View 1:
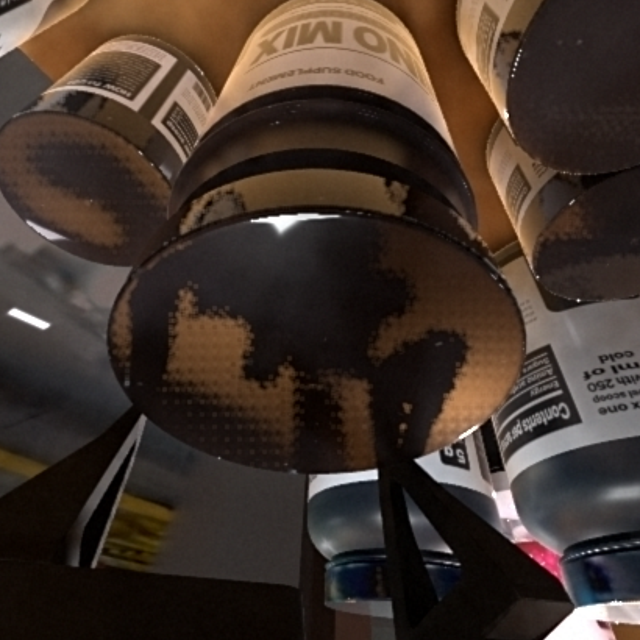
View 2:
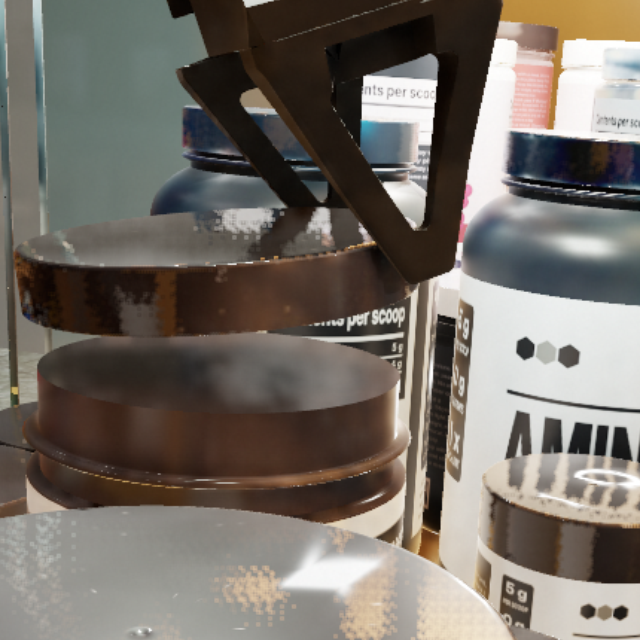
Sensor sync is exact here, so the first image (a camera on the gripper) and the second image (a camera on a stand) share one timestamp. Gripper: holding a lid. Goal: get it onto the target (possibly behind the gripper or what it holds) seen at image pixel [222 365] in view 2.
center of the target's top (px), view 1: (316, 290)
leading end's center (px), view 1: (313, 340)
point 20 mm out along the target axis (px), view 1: (313, 331)
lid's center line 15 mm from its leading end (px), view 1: (313, 376)
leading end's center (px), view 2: (224, 292)
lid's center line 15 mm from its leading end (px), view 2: (220, 245)
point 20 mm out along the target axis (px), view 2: (224, 304)
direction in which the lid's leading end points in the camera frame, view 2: [0.04, 0.95, 0.32]
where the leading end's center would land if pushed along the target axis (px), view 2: (223, 365)
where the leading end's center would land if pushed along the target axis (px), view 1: (316, 290)

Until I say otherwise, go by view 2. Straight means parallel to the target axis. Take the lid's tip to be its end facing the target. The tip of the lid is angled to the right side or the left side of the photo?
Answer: It is angled to the right side.

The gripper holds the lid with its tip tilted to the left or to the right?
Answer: The tip is tilted to the right.

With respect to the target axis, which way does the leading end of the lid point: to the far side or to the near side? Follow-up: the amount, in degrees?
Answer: far side, 1°

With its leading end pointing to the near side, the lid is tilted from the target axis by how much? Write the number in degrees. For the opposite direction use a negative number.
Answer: -1

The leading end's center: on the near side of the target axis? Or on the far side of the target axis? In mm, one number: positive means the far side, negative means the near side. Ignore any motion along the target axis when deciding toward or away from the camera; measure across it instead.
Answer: 0.2

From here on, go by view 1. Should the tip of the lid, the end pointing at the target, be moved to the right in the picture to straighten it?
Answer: Yes
